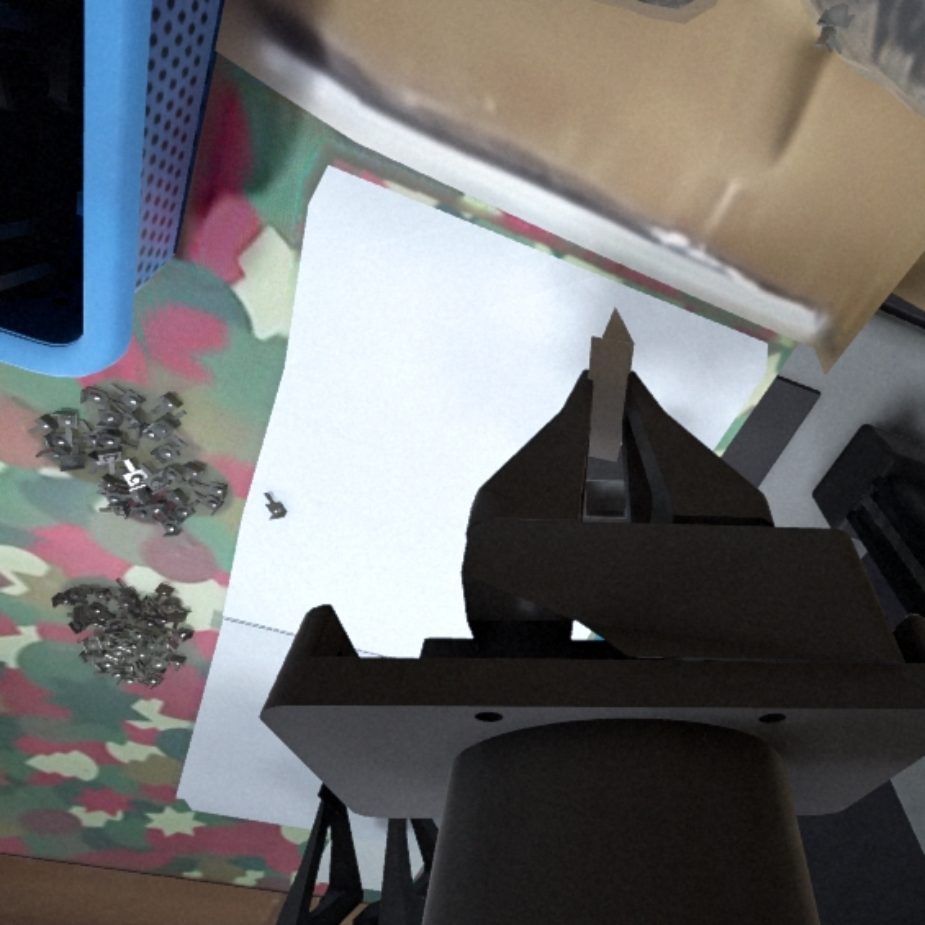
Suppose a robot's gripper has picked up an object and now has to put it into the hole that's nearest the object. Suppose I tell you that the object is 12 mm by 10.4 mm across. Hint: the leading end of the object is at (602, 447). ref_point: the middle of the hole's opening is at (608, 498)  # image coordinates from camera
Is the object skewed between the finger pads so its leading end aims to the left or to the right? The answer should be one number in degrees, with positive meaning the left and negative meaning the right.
0
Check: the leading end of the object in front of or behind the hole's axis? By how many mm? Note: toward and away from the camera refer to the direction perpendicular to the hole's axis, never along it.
behind, 2 mm
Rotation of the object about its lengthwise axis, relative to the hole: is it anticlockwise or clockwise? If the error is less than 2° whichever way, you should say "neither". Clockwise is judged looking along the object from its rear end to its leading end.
clockwise
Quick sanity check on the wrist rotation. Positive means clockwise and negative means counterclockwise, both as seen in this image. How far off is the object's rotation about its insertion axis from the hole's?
13°
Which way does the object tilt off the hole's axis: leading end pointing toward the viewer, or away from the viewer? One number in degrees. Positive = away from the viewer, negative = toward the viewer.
-2
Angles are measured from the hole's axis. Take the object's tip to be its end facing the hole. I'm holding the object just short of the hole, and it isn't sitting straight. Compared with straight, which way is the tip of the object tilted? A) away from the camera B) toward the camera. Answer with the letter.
B
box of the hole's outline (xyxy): [586, 480, 631, 517]
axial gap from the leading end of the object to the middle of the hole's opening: 28 mm
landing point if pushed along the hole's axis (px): (598, 493)
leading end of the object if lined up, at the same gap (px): (614, 452)
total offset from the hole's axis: 5 mm
